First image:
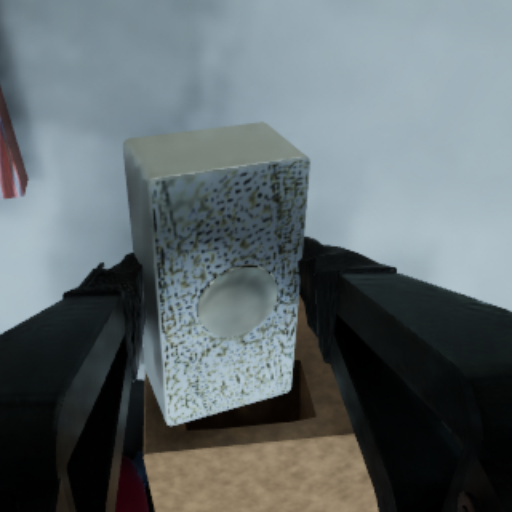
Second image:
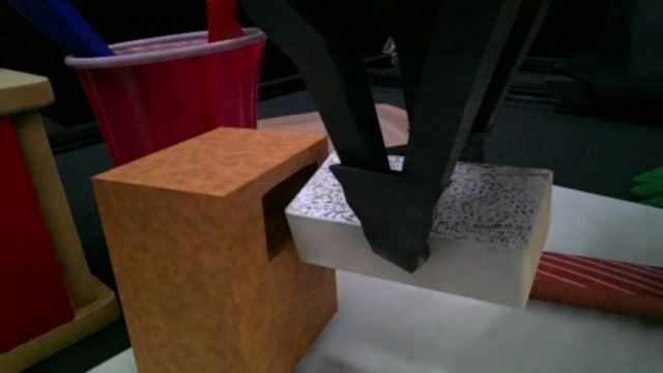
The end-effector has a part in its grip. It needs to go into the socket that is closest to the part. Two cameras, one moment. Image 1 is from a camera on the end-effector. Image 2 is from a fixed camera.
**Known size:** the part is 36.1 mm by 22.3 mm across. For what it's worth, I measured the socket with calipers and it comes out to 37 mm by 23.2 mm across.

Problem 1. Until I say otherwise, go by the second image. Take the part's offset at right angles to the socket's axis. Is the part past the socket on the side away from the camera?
Yes

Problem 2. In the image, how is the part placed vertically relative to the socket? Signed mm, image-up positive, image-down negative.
+2 mm

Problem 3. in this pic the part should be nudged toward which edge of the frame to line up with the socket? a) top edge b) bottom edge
b

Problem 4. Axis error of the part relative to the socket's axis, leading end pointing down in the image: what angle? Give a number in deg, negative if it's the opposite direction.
-1

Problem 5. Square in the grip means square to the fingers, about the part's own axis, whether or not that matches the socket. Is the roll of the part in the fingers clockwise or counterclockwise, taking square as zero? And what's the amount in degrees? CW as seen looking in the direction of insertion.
17° counterclockwise

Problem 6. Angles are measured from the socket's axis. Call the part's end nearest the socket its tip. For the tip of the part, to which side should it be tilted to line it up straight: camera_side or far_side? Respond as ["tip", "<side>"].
["tip", "camera_side"]

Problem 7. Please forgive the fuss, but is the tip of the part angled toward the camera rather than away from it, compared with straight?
No

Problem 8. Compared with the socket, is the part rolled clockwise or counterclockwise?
counterclockwise

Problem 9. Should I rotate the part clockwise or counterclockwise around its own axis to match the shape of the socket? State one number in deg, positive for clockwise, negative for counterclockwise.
16
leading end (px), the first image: [216, 382]
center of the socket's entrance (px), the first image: [243, 394]
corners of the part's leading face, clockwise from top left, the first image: [145, 373], [259, 342], [291, 392], [167, 428]
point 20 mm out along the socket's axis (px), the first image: [239, 341]
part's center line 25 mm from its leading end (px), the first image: [215, 314]
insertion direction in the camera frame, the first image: [0.11, 0.83, 0.55]
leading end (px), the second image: [316, 203]
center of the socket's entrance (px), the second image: [294, 207]
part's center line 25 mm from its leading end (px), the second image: [383, 213]
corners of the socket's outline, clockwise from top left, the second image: [261, 194], [317, 158], [321, 216], [268, 263]
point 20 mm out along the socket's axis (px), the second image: [349, 214]
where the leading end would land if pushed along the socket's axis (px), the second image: [305, 202]
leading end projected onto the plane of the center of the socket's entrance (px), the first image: [217, 394]
